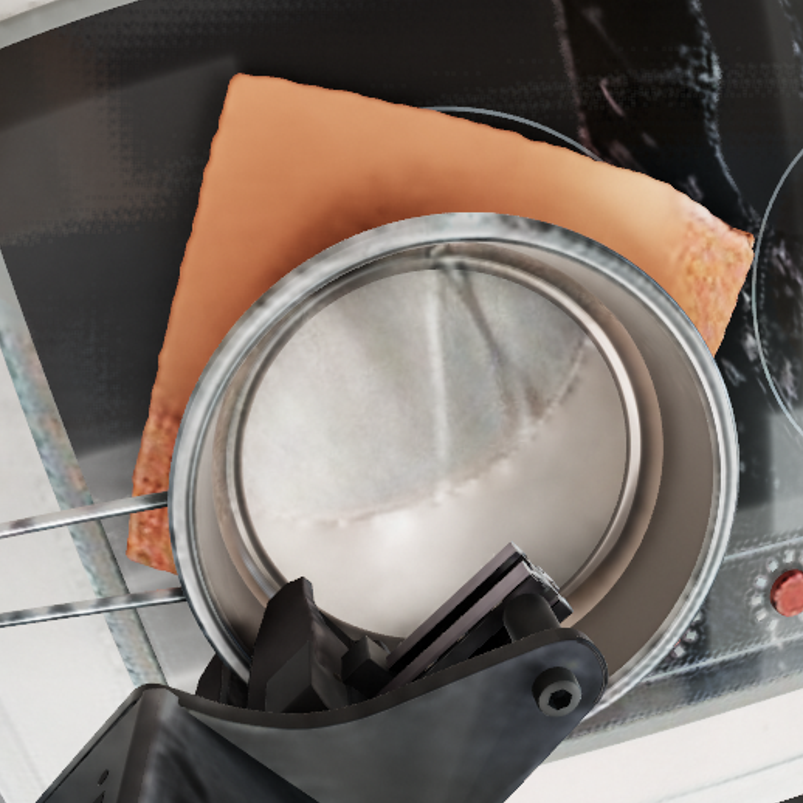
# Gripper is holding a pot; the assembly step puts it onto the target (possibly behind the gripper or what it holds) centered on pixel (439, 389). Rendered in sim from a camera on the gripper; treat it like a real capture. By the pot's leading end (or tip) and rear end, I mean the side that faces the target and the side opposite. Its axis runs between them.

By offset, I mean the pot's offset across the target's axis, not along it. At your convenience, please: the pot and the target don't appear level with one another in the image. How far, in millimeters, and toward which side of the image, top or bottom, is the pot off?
Toward the bottom, 14.8 mm

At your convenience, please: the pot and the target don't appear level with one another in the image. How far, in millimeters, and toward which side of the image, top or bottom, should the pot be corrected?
Toward the top, 14.8 mm
